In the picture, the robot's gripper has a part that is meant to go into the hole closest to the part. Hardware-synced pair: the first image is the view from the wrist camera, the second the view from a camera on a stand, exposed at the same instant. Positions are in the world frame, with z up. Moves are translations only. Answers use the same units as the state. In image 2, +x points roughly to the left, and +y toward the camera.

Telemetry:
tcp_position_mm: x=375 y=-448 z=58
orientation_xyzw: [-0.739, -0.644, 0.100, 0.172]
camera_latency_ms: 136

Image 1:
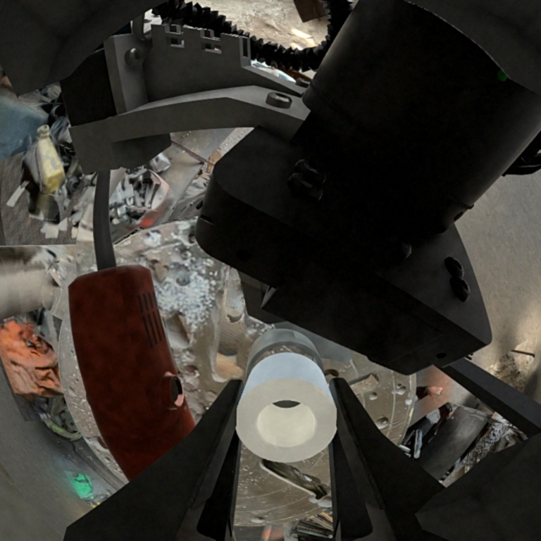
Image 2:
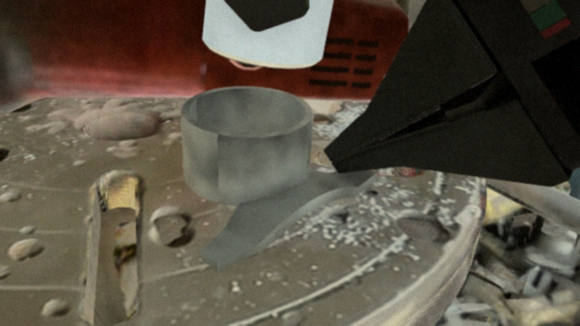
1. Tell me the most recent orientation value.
[-0.739, -0.644, 0.100, 0.172]

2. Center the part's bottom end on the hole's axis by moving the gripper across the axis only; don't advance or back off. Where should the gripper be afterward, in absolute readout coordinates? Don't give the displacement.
x=379 y=-448 z=58

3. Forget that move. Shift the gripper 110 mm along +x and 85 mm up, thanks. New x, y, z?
x=485 y=-448 z=143
